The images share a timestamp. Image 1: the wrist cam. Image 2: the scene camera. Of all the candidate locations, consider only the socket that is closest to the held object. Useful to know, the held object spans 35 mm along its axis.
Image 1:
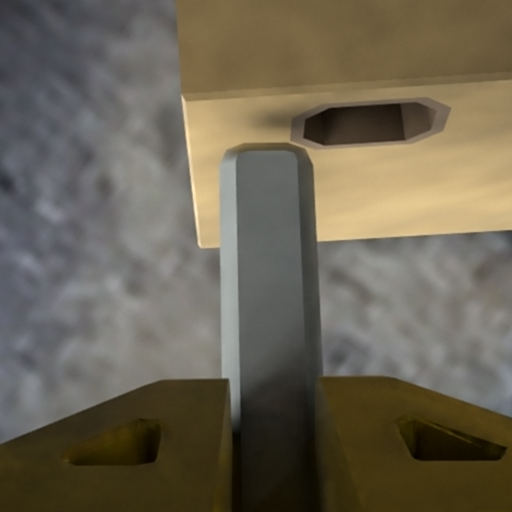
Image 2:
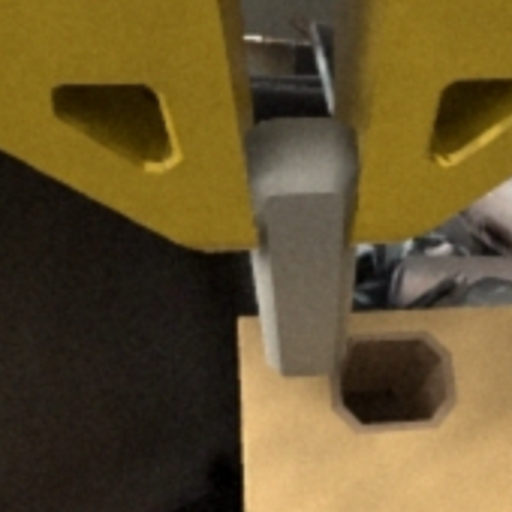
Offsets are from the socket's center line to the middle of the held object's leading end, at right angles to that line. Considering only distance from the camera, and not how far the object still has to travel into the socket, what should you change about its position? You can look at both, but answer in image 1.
Move it farther from the camera
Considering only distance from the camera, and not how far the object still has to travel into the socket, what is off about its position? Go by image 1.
It is too close to the camera
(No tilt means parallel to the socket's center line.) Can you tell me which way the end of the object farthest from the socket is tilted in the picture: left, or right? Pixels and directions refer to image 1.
Left
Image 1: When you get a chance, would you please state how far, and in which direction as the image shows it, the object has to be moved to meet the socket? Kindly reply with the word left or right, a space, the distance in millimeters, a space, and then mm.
right 8.3 mm
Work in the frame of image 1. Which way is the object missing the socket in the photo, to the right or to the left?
It's missing it to the left.
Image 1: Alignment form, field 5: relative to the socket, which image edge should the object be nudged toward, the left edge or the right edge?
Right edge
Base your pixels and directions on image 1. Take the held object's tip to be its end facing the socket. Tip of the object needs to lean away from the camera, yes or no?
No
